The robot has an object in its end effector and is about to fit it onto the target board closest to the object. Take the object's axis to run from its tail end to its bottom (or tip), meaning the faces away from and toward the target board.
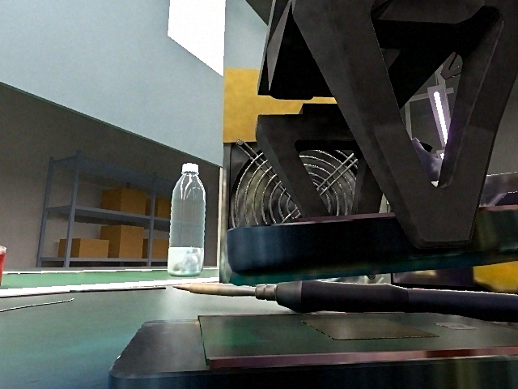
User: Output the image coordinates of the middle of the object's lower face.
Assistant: [396, 269]
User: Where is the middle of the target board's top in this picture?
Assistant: [356, 326]
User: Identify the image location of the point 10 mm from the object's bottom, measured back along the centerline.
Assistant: [390, 239]
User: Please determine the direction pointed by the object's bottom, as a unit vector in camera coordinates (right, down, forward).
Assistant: [0.09, 0.95, -0.29]
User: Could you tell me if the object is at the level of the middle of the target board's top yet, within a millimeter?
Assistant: no
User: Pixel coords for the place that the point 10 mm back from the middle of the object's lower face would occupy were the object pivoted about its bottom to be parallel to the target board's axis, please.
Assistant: [394, 239]
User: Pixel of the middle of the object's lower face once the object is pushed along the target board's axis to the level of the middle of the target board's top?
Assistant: [399, 317]
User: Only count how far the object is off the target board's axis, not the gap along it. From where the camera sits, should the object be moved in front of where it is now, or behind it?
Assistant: in front
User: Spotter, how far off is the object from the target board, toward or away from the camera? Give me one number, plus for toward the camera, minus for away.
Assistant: -22.8 mm
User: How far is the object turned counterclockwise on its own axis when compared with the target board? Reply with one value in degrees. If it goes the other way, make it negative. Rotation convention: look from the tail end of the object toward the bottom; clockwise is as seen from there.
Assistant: -5
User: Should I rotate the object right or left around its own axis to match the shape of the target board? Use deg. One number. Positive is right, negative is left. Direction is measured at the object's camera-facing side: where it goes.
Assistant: 5
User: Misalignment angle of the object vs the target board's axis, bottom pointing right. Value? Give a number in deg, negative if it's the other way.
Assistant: 7
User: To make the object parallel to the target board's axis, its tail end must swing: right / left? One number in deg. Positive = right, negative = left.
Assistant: 7
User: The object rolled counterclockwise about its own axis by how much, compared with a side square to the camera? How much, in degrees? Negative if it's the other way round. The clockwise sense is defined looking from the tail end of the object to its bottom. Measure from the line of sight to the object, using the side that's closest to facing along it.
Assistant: 27
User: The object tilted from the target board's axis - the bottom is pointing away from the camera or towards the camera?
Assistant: towards
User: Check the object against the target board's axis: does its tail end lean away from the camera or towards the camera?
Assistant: away
